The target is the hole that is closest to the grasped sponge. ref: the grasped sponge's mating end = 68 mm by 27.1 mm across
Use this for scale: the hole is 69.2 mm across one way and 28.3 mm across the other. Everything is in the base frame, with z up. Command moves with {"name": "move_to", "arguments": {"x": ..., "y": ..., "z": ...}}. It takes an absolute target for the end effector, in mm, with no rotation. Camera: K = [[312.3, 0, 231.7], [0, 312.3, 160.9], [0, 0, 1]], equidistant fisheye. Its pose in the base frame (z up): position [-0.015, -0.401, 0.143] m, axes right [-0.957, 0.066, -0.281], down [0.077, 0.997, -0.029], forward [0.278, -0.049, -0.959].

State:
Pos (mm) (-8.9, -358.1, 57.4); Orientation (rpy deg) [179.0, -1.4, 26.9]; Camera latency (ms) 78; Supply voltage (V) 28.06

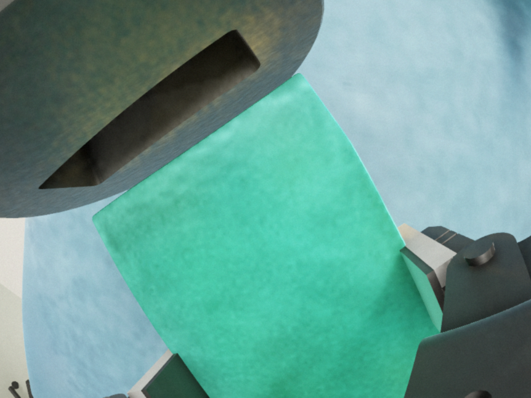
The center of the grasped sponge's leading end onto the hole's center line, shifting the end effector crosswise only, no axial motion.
{"name": "move_to", "arguments": {"x": -2.3, "y": -354.7, "z": 64.7}}

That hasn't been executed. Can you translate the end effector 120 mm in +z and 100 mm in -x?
{"name": "move_to", "arguments": {"x": -108.9, "y": -358.1, "z": 177.4}}
